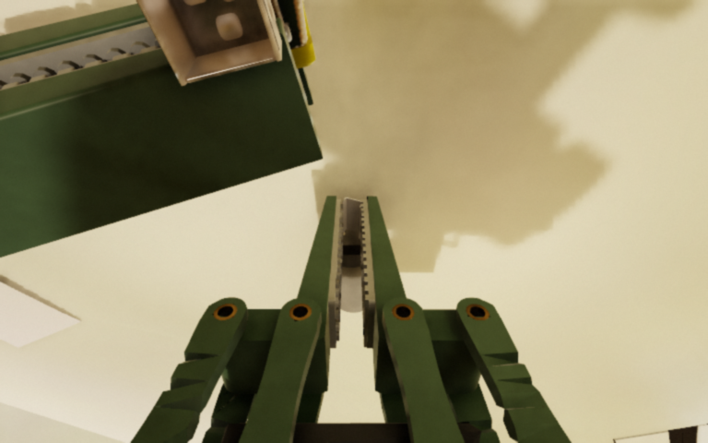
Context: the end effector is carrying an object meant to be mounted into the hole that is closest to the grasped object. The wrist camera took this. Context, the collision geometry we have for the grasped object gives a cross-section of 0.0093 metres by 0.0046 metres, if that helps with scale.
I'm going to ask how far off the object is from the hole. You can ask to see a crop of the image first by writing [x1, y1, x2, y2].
[290, 170, 390, 270]
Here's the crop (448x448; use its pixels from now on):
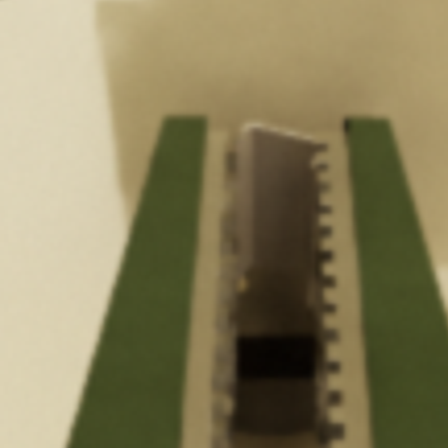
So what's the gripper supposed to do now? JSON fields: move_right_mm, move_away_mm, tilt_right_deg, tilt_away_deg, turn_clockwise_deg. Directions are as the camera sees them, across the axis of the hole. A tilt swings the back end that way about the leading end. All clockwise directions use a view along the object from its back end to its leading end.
{"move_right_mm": -0.7, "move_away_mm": -8.2, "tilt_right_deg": -2, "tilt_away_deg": -1, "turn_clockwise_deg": -23}
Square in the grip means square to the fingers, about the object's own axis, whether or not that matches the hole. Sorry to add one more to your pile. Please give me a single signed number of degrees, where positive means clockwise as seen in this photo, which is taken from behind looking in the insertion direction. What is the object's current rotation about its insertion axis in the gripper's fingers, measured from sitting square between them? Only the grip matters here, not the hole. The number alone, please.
23
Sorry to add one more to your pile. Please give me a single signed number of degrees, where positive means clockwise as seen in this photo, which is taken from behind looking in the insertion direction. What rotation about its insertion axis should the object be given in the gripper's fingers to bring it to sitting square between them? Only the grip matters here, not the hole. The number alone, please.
-23
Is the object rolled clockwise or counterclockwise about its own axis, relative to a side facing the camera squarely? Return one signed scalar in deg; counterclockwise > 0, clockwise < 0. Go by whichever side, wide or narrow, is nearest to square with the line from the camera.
-23
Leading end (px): (279, 284)
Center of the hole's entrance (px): (276, 357)
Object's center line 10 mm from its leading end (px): (279, 214)
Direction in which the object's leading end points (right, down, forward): [-0.01, 0.77, 0.63]
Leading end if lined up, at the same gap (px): (275, 335)
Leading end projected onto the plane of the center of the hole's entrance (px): (280, 305)
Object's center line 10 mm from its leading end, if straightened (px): (276, 216)
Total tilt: 2°
